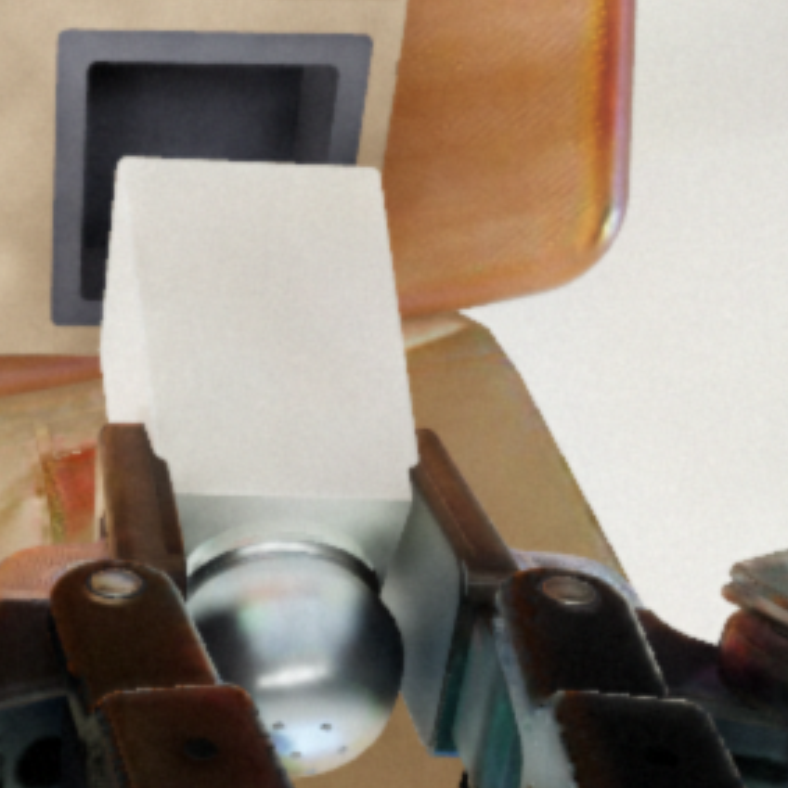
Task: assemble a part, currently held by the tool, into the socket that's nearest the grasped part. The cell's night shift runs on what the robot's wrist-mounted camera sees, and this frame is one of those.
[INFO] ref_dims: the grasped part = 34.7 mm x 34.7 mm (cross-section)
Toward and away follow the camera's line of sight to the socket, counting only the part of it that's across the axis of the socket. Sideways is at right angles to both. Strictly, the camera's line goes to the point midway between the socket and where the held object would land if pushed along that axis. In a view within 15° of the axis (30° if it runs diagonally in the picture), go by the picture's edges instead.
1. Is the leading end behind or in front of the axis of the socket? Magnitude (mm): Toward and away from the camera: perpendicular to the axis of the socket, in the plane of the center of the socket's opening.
behind, 6.9 mm
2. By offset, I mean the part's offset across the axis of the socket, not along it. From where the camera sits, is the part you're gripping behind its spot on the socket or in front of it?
Behind
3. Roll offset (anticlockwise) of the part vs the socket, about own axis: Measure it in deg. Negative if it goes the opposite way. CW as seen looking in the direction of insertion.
-1
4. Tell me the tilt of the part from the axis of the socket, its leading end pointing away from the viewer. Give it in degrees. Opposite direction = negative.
-14
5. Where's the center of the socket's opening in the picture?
(204, 187)
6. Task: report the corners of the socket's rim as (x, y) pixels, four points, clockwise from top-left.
(87, 61), (340, 65), (309, 301), (79, 300)
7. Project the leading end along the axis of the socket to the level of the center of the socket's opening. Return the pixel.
(216, 230)
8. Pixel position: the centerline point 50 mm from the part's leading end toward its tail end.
(267, 537)
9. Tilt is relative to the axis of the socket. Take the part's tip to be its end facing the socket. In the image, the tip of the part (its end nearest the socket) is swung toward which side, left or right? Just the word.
right
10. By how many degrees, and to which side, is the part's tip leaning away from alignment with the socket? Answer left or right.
10 degrees, right
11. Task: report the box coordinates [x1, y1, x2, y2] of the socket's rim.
[79, 61, 340, 301]
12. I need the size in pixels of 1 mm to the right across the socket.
7.0
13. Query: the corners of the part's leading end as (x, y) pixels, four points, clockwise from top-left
(117, 154), (381, 165), (330, 360), (99, 352)
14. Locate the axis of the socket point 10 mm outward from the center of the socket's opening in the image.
(215, 211)
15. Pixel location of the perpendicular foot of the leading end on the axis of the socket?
(218, 219)
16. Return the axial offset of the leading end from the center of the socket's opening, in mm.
13.3 mm
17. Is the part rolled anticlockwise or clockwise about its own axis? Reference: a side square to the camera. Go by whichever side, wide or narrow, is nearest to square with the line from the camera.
clockwise
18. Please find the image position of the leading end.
(231, 264)
